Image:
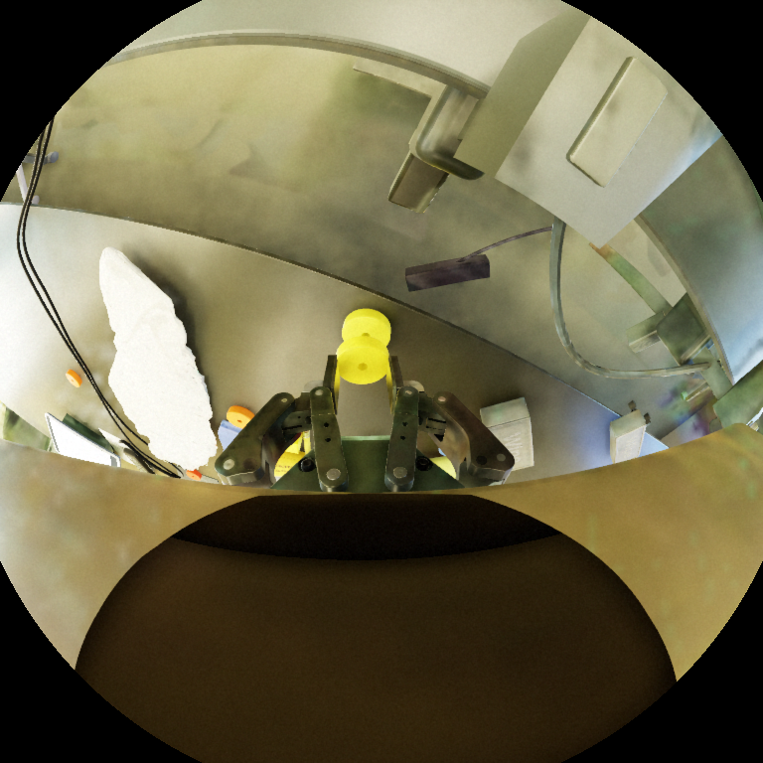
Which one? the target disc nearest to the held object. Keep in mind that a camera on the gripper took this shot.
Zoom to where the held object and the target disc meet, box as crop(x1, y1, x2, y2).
crop(290, 300, 390, 400)
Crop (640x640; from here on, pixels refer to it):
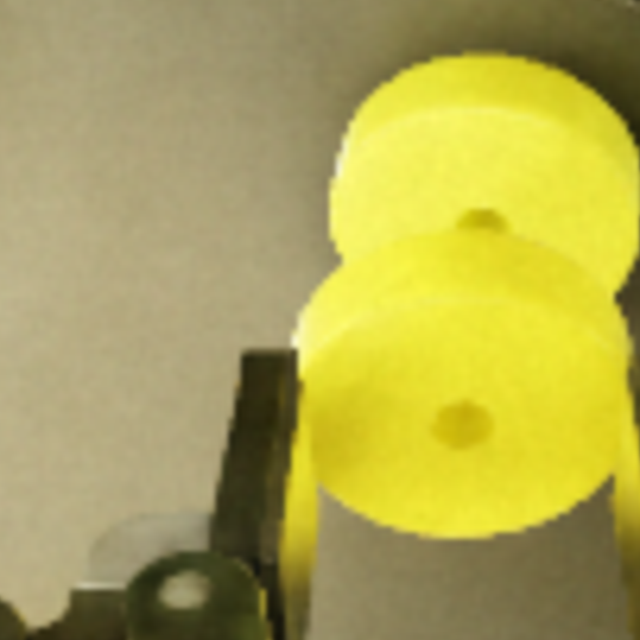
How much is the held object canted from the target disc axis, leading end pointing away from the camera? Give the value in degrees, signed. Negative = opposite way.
2
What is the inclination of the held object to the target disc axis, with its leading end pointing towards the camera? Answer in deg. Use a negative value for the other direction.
-2
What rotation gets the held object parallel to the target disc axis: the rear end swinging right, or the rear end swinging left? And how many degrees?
7° left
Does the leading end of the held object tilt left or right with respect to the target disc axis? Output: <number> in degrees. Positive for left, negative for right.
7
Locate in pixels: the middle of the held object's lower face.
(460, 354)
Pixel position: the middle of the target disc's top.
(483, 231)
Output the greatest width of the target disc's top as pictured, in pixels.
311
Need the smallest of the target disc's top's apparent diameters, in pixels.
237
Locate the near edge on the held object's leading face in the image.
(479, 223)
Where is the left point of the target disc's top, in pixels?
(328, 210)
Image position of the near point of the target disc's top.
(501, 107)
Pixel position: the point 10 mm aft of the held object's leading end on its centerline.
(462, 419)
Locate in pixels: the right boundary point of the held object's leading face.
(626, 365)
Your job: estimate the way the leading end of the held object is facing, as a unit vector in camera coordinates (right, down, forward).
[-0.07, -0.74, 0.67]
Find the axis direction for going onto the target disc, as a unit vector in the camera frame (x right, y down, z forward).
[0.05, -0.75, 0.66]
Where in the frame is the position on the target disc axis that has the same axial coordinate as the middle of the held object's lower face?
(465, 355)
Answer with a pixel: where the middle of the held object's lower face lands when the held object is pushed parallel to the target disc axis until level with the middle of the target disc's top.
(479, 230)
